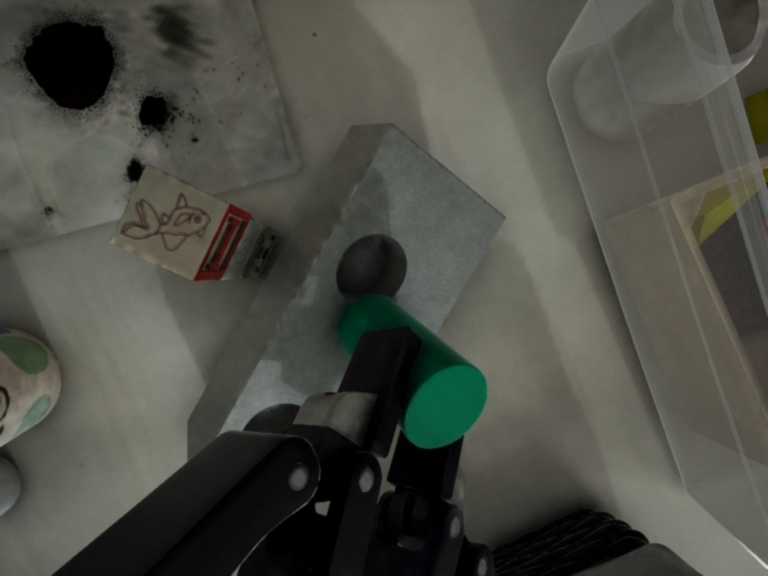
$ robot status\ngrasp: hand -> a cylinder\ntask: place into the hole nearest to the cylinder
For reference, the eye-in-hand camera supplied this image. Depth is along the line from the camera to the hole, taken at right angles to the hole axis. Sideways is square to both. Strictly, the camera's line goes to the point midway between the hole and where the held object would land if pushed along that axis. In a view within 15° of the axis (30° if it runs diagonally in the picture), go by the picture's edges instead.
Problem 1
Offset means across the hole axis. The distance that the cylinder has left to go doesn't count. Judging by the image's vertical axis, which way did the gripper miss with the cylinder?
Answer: Down

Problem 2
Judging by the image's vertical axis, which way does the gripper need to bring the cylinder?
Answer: Up

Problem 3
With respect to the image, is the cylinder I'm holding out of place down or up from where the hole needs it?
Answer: down

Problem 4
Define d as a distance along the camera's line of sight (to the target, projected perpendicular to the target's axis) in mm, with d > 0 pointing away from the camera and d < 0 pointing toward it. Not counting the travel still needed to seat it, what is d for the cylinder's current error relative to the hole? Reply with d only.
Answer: 14.7

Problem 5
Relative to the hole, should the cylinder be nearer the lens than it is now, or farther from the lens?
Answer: Nearer
